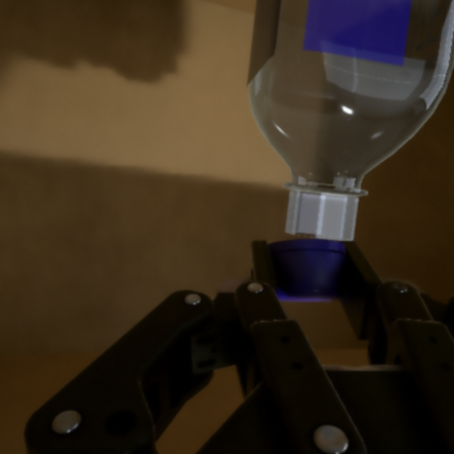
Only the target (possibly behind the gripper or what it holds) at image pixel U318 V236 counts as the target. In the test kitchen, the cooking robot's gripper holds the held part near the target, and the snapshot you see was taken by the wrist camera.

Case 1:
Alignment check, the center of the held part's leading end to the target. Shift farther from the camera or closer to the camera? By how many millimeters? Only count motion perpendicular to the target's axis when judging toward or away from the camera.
Unclear from this view: probably between 21.0 mm closer and 6.0 mm farther. I'd look again from closer, or from another side.

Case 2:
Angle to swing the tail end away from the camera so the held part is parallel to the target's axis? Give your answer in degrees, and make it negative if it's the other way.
16

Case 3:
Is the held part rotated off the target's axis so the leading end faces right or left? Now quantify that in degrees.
left, 9 degrees

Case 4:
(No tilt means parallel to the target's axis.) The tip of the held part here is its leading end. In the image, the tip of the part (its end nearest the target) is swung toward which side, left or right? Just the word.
left

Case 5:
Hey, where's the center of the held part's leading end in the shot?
(303, 247)

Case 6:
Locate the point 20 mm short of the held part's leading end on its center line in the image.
(305, 299)

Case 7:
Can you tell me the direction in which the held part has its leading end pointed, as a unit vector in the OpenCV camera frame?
[0.01, -0.97, 0.25]

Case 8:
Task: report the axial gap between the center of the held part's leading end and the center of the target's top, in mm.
5.0 mm

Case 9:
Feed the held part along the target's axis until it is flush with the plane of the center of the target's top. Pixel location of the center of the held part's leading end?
(305, 234)

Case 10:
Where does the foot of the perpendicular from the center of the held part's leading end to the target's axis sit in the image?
(316, 249)

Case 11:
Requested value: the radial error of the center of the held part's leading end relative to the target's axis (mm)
4.9 mm

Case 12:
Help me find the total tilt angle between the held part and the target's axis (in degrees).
18 degrees
